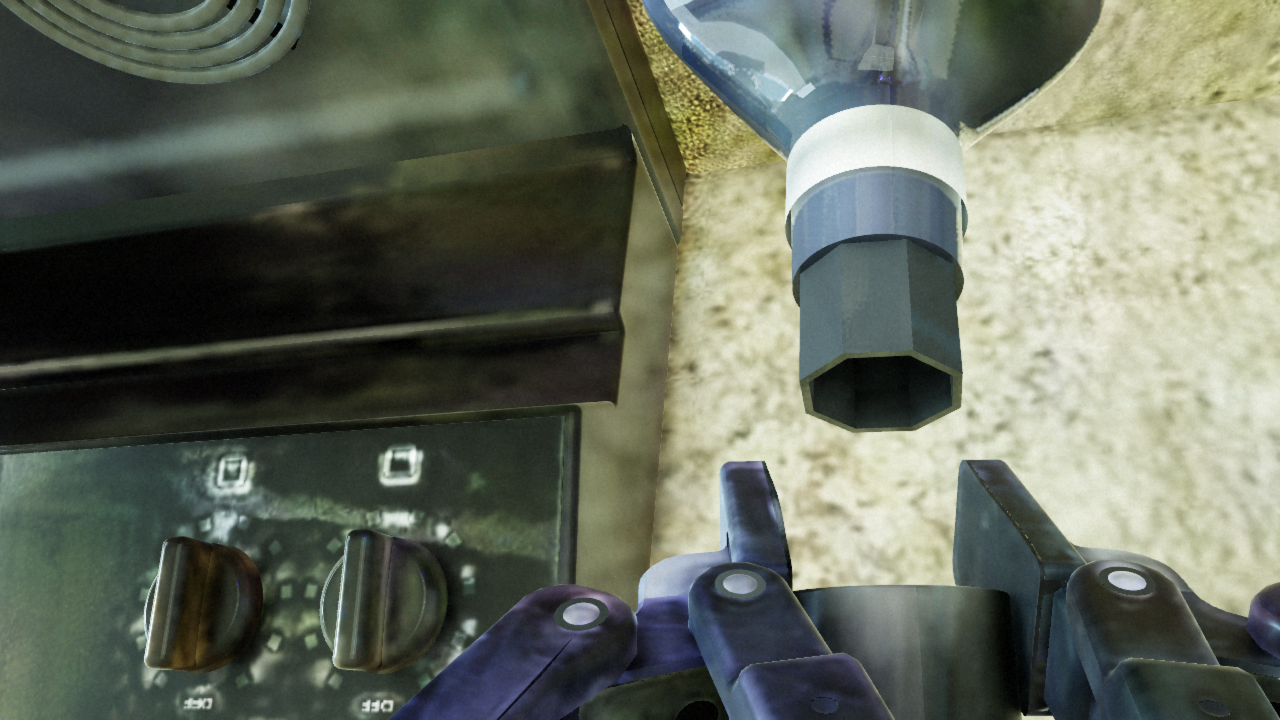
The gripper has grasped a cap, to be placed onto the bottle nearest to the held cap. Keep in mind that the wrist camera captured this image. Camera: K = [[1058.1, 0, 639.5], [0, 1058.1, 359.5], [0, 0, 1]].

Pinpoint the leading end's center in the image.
(889,596)
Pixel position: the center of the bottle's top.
(880,394)
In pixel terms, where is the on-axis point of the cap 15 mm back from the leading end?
(896,709)
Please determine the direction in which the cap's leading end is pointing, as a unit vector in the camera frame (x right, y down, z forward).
[0.01, -0.95, 0.31]
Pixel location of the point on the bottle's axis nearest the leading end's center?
(889,604)
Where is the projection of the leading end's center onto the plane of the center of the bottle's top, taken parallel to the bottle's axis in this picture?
(880,383)
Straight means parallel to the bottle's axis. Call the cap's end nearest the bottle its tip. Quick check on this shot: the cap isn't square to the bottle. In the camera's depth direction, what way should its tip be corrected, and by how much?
Away from the camera, 15°
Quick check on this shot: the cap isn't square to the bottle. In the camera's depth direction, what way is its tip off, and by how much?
Toward the camera, 15°
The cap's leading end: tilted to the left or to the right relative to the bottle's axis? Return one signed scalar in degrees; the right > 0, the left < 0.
-1
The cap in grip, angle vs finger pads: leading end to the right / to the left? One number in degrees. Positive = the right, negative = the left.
1
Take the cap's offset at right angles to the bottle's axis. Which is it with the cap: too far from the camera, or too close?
Too close to the camera, 3.3 mm.
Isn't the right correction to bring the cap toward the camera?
No
